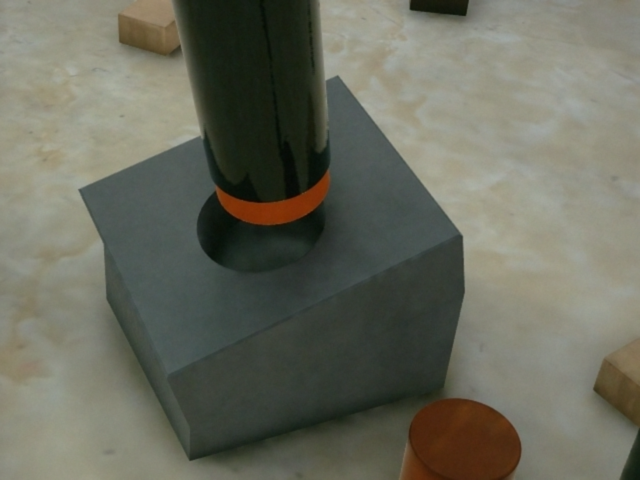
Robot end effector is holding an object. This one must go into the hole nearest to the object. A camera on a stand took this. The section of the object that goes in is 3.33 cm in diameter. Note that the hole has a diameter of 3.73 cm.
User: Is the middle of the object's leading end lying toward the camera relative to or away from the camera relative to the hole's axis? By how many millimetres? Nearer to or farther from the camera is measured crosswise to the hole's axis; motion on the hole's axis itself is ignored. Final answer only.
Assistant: 0 mm

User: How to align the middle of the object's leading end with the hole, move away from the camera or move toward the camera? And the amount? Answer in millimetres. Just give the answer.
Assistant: 0 mm

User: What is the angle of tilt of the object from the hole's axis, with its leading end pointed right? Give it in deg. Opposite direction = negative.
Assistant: -4

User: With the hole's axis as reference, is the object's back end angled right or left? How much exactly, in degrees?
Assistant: right, 4°

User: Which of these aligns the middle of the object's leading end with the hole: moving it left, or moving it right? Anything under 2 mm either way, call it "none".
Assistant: left

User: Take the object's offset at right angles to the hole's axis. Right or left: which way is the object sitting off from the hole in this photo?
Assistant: right

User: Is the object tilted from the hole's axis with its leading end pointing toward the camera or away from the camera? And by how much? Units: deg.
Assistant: toward, 4°
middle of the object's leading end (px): x=273, y=186
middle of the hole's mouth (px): x=260, y=219
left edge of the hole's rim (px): x=197, y=236
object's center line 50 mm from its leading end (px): x=251, y=36
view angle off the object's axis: 46°
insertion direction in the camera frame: [0.13, 0.61, 0.78]
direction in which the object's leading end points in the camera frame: [0.07, 0.68, 0.73]
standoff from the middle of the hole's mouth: 12 mm
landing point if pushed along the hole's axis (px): x=280, y=213
